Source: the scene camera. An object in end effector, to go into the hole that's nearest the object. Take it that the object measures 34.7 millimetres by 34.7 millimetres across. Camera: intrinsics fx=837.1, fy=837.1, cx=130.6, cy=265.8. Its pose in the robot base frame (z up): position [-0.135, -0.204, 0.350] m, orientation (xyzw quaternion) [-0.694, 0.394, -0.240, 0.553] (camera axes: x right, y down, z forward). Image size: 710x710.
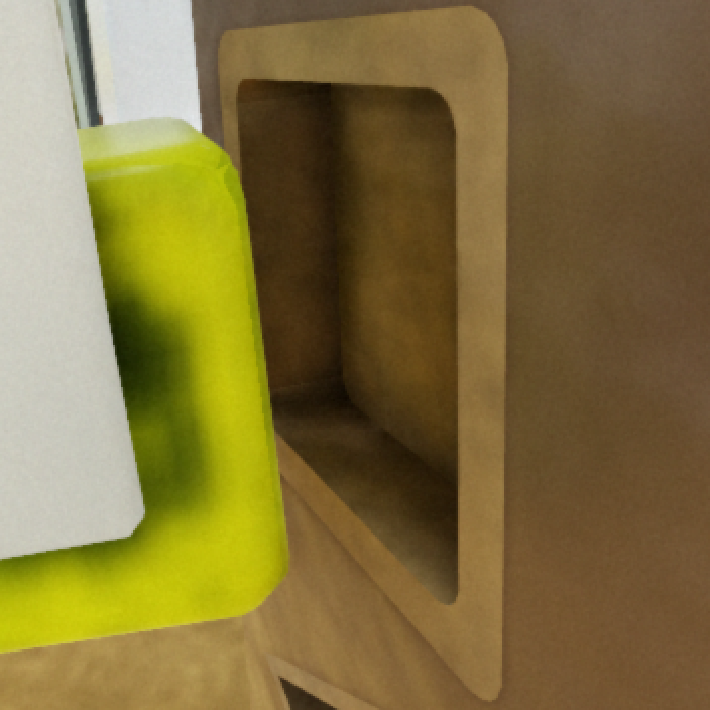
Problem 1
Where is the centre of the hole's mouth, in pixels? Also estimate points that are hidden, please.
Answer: [326, 302]

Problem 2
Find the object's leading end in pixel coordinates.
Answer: [236, 321]

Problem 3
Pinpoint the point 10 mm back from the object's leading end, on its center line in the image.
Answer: [122, 339]

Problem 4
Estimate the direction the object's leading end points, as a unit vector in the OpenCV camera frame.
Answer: [0.99, -0.16, -0.01]

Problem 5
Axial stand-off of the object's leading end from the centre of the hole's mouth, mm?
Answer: 8.5 mm

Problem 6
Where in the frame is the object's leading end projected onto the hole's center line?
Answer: [236, 318]

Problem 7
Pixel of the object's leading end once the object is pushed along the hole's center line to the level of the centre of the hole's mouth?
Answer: [326, 305]

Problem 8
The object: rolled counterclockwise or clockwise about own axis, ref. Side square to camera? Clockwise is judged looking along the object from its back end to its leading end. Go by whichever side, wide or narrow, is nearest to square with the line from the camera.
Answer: clockwise

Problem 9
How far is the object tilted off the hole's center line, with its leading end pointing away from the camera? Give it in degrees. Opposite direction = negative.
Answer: -12

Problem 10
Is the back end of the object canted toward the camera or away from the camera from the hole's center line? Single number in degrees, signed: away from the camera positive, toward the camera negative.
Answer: 12

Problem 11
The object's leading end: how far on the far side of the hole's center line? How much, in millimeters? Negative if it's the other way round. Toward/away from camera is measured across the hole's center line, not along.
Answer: 0.3

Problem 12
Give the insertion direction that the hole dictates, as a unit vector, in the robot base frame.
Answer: [0.75, -0.66, 0.00]

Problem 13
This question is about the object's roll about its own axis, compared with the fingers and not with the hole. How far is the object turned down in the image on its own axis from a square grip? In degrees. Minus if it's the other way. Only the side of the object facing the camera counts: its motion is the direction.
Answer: -2

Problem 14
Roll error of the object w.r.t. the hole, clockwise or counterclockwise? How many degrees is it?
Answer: 1° counterclockwise

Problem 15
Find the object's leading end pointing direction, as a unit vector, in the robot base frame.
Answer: [0.60, -0.80, 0.05]

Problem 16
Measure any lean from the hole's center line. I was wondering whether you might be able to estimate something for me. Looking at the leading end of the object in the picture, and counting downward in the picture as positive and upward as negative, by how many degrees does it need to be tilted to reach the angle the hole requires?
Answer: -2°

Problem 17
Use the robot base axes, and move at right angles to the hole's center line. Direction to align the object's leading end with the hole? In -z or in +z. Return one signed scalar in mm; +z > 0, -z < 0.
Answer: 0.3
